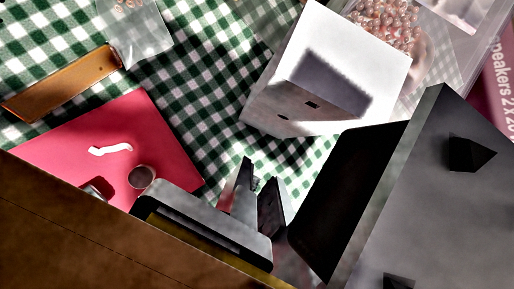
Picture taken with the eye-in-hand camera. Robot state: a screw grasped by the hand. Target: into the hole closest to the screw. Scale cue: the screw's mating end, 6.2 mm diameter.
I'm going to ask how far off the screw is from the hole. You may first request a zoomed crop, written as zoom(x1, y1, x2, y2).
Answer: zoom(200, 70, 320, 190)
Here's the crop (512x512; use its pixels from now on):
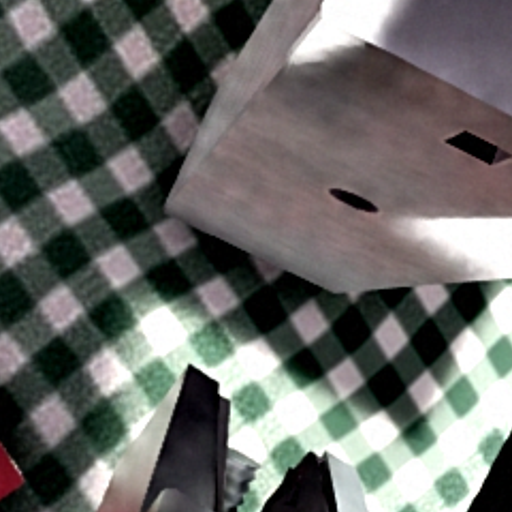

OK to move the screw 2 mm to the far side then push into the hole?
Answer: No. Tilt the screw's tail end 3° right and 7° to the near side, pivoting on its leading end. Then make that move, and slide it straight in.

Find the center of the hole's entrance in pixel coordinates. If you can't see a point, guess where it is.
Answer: (353, 200)

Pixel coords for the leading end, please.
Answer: (238, 455)

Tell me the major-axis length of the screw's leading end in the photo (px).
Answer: 52 px

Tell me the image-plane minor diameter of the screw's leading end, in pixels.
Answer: 10 px

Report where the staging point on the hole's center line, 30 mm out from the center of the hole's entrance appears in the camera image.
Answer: (254, 424)

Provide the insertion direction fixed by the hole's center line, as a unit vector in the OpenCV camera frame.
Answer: [0.41, -0.91, 0.07]

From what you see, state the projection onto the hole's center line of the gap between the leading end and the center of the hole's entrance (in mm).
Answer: 34 mm

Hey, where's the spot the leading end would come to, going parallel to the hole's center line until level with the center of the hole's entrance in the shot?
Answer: (353, 195)
